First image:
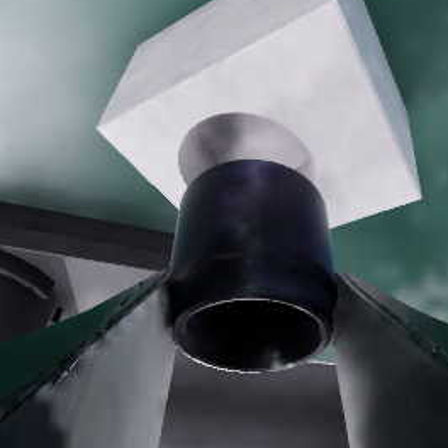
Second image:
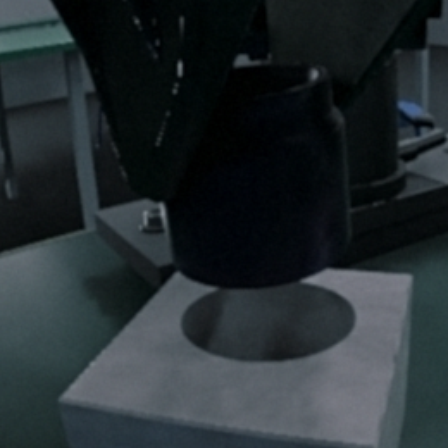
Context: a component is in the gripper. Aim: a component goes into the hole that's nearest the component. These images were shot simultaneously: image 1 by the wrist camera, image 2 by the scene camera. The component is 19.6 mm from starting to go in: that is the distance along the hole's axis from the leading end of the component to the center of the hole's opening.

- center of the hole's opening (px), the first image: (248, 174)
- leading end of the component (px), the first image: (254, 215)
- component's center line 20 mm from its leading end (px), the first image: (254, 278)
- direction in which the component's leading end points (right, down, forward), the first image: [-0.06, -0.80, 0.60]
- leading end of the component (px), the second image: (260, 247)
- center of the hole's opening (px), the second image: (268, 316)
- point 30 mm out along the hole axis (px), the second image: (261, 193)
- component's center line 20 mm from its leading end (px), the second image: (248, 158)
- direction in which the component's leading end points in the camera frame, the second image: [0.12, 0.90, 0.42]
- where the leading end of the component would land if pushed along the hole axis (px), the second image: (265, 327)
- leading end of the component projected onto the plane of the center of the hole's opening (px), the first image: (261, 165)
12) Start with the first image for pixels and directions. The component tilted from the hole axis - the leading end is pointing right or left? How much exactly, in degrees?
5.6° left
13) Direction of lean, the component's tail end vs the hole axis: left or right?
right
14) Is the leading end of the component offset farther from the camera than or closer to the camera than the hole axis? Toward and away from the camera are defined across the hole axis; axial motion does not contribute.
closer
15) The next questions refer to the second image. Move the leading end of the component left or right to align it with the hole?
right
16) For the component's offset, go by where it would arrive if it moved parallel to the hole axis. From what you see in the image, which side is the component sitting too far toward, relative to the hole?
The left
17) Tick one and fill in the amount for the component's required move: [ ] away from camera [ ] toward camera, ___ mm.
Away from camera, 5.2 mm
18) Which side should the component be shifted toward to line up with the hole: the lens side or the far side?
the far side
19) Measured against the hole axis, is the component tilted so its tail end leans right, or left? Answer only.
left
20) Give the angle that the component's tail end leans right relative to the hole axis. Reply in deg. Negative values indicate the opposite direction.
-4.2
